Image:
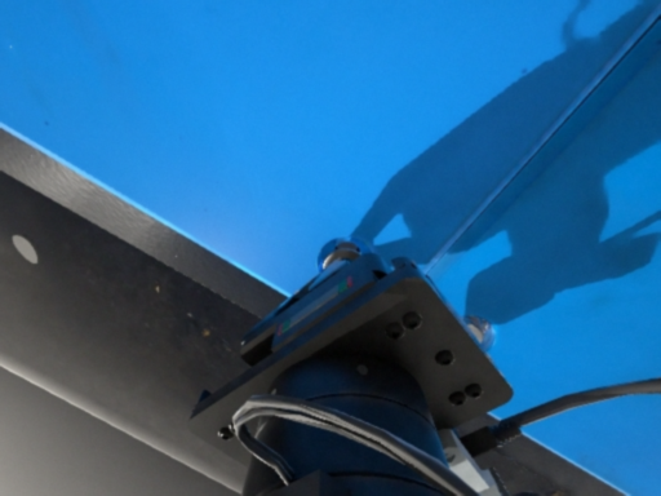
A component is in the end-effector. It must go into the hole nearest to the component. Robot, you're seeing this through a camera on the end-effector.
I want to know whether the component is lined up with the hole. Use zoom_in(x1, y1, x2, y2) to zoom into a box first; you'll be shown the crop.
zoom_in(270, 190, 400, 320)
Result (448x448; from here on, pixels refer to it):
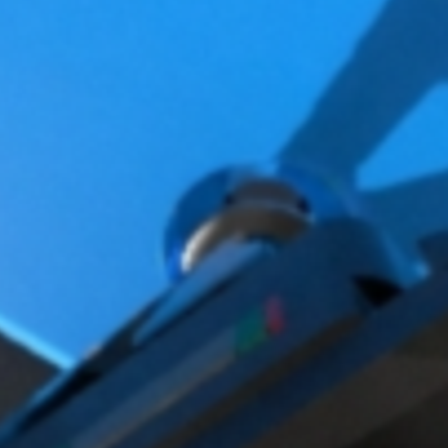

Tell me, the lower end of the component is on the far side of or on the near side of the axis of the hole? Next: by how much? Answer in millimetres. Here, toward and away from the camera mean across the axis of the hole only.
0 mm

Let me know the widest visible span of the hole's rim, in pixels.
196 px

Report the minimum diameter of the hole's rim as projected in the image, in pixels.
175 px

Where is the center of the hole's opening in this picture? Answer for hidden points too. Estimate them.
(260, 254)

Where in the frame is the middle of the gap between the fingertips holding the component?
(233, 287)

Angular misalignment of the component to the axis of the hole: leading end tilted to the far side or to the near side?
near side

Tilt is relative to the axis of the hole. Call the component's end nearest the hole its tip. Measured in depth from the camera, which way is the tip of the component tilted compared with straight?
Toward the camera

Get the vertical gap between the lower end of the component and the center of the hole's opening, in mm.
6 mm

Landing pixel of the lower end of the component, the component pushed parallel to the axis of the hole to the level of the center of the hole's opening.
(261, 252)

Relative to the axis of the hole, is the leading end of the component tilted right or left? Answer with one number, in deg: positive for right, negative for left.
-2

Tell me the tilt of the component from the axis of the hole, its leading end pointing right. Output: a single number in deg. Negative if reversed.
-2

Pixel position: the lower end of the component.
(259, 265)

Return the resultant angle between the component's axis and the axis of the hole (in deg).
7°
